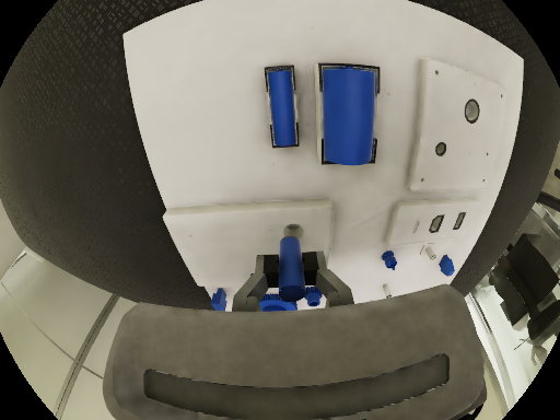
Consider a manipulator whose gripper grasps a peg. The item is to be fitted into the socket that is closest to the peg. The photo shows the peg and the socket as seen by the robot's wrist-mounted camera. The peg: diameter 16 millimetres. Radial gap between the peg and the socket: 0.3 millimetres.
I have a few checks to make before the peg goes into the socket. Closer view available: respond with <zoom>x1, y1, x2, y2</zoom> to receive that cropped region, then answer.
<zoom>210, 210, 360, 360</zoom>
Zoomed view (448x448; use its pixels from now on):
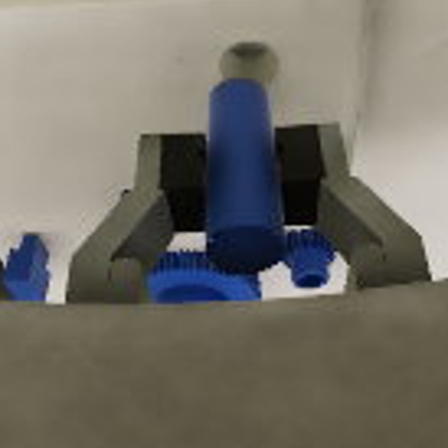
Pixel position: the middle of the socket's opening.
x=249, y=65
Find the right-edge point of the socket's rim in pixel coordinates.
x=279, y=64
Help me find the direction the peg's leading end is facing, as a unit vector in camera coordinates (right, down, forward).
[0.01, -0.47, 0.88]
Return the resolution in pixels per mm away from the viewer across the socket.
2.7
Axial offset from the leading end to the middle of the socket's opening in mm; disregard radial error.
19.3 mm
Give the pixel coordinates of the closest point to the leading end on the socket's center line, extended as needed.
x=251, y=113
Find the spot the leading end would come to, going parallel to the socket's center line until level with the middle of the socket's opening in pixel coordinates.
x=238, y=53
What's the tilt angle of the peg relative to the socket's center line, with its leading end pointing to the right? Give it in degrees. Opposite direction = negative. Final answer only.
-1
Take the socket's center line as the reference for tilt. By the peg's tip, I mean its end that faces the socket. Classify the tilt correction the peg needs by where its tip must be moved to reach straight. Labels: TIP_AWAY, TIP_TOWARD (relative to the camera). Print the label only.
TIP_TOWARD
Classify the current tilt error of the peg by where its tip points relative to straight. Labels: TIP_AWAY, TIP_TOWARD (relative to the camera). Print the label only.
TIP_AWAY
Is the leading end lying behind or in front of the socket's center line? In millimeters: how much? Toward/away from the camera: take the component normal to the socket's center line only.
In front, 4.4 mm
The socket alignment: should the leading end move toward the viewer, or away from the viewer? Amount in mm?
Away, 4.4 mm
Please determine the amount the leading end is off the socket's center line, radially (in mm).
5.4 mm
